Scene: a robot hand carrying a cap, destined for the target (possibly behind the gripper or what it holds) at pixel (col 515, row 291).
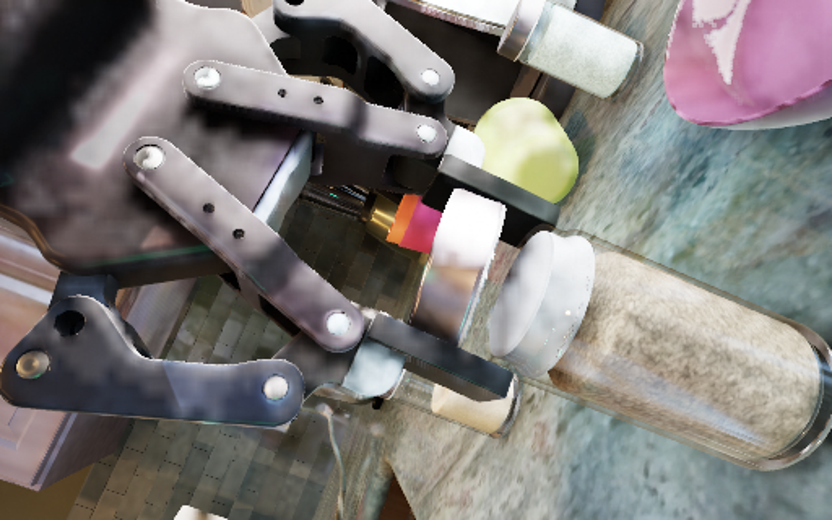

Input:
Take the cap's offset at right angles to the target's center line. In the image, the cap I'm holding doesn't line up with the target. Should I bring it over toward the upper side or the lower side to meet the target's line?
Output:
upper

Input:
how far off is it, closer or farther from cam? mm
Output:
farther, 3 mm

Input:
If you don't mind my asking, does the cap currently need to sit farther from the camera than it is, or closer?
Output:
closer

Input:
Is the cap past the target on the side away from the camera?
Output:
Yes

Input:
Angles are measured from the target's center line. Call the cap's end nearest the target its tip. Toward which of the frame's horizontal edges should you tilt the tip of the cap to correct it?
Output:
Toward the bottom edge

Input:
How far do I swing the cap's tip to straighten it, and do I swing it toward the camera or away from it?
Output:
10°, away from the camera

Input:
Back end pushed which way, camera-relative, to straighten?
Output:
Toward the camera.

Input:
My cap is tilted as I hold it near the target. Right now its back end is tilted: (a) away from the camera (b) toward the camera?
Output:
a
